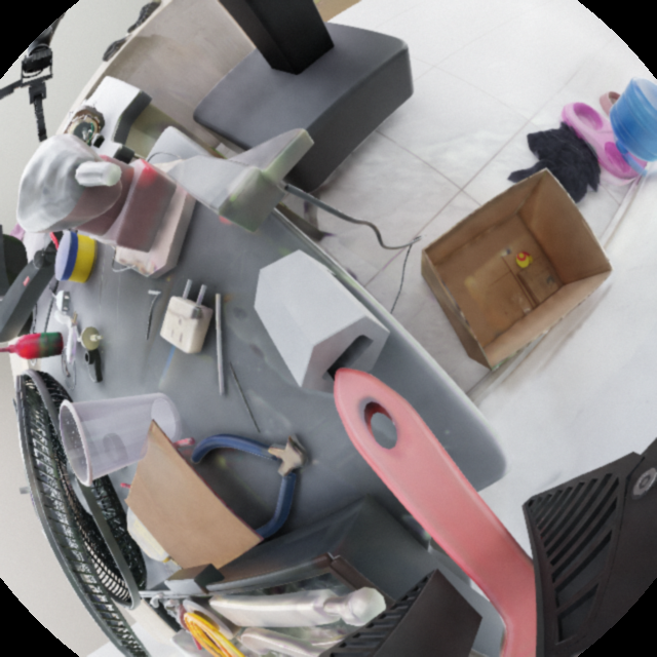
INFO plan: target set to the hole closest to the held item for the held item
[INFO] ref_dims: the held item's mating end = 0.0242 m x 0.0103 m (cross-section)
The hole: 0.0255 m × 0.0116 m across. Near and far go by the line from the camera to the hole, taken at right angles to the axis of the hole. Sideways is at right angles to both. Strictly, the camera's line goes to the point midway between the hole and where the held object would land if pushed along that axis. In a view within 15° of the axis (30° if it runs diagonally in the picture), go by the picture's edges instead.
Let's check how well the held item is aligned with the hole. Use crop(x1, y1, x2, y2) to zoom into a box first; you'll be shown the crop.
crop(230, 230, 520, 520)
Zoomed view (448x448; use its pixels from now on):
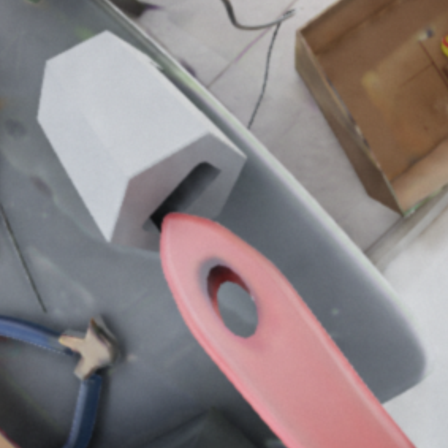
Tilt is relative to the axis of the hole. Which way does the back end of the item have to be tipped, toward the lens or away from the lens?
Away from the lens
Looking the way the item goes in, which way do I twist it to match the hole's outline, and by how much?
Counterclockwise, 23°
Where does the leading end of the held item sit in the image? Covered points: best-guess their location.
(170, 221)
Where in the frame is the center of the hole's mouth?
(181, 199)
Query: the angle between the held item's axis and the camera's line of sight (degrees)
56
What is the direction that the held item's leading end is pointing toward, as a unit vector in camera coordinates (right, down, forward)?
[-0.49, -0.56, 0.67]
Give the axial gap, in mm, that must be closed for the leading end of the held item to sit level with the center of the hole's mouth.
3.2 mm
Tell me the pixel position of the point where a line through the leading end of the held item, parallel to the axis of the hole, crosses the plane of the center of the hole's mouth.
(164, 212)
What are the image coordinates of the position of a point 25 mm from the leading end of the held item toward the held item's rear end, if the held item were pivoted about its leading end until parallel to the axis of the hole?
(224, 292)
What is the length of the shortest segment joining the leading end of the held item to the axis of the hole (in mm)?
5.6
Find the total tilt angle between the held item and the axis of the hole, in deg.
4
